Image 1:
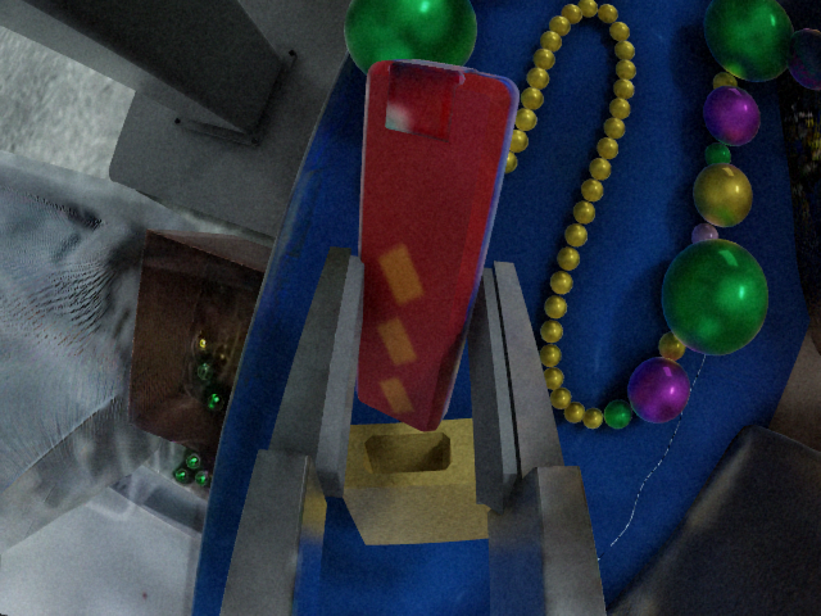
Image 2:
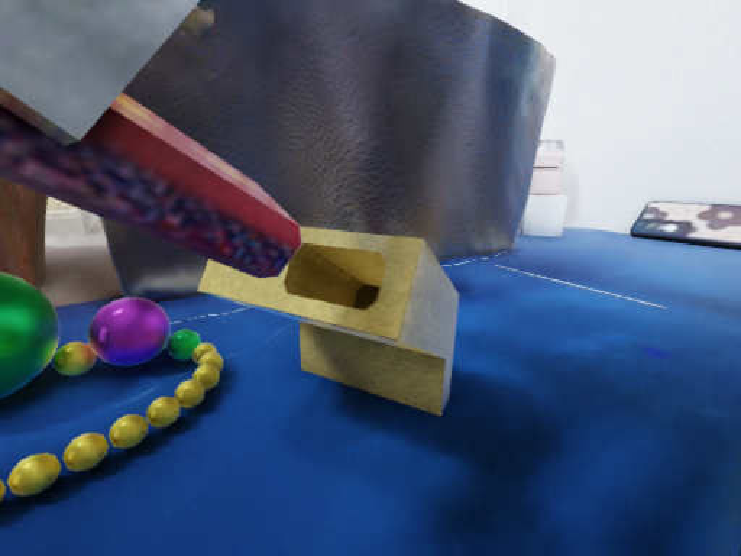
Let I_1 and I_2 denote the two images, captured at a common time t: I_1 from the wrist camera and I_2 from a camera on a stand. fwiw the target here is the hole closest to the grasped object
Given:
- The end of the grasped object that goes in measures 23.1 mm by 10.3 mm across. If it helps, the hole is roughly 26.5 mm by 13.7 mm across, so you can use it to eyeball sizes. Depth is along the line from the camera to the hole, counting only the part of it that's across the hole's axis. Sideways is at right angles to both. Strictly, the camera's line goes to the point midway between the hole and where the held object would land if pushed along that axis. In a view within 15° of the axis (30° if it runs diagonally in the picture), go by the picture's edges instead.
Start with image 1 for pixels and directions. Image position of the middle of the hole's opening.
[407, 452]
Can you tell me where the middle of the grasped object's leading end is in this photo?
[400, 407]
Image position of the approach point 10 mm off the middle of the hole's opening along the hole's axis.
[404, 434]
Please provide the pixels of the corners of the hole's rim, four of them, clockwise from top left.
[364, 435], [449, 431], [453, 469], [362, 474]
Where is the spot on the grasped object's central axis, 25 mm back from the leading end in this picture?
[409, 337]
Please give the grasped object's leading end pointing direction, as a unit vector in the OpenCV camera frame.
[-0.10, 0.77, 0.63]
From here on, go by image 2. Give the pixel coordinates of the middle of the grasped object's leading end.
[267, 231]
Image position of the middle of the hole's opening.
[331, 273]
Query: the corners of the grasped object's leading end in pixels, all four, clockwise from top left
[258, 186], [313, 240], [278, 286], [231, 224]
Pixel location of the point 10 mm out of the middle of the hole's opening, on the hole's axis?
[308, 260]
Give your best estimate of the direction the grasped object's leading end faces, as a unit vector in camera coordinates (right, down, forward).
[0.52, 0.31, 0.79]
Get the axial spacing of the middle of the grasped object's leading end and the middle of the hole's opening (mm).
24 mm
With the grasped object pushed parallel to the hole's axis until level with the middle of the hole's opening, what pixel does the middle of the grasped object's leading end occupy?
[332, 271]
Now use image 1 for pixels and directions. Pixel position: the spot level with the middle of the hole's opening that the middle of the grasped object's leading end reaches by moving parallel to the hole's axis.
[406, 454]
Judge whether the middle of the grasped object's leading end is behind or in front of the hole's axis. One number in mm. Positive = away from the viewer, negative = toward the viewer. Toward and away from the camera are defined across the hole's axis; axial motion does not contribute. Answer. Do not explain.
-1
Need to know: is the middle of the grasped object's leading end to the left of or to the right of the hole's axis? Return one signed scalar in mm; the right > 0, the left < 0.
0
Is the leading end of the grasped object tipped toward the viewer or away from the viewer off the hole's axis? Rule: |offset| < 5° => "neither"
neither
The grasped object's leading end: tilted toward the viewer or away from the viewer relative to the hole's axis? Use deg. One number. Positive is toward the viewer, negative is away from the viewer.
-1
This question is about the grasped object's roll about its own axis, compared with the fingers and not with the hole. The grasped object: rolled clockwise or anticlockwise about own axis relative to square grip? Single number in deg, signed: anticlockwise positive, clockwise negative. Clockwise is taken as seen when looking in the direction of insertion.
-27
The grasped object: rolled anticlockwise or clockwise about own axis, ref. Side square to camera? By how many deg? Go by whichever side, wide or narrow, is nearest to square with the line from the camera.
Clockwise, 22°
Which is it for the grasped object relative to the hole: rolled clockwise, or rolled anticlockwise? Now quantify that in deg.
Clockwise, 29°
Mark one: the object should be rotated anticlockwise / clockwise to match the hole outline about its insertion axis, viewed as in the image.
anticlockwise
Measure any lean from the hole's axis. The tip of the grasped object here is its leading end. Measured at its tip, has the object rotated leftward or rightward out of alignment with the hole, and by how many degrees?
Leftward, 9°
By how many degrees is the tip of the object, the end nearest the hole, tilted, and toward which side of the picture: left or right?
9° to the left
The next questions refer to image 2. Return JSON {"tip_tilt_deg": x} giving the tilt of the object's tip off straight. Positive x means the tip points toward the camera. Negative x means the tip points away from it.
{"tip_tilt_deg": 9}
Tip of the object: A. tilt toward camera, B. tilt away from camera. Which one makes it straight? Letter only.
B
